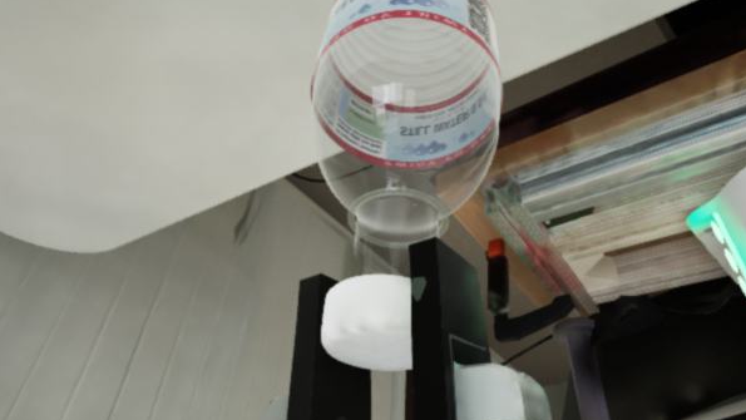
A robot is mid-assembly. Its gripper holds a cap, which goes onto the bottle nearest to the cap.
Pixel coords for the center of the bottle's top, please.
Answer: [396, 253]
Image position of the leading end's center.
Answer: [385, 303]
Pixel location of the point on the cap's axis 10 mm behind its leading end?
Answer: [382, 344]
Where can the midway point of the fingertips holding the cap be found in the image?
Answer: [391, 272]
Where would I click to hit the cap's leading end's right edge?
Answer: [445, 307]
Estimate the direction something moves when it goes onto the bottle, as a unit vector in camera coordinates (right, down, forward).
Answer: [0.04, -0.79, 0.61]
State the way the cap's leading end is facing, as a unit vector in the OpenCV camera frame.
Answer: [0.05, -0.77, 0.63]
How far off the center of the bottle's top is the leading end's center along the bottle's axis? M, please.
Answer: 0.0151 m
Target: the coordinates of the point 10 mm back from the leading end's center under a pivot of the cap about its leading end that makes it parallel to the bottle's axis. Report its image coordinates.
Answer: [383, 344]
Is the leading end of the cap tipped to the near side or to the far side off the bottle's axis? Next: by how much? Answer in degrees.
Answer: 1 degree to the far side
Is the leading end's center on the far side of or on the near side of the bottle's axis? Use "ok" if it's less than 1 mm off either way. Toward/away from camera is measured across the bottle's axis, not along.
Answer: near side
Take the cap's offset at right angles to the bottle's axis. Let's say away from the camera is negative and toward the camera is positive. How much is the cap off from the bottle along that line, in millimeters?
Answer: +1.8 mm
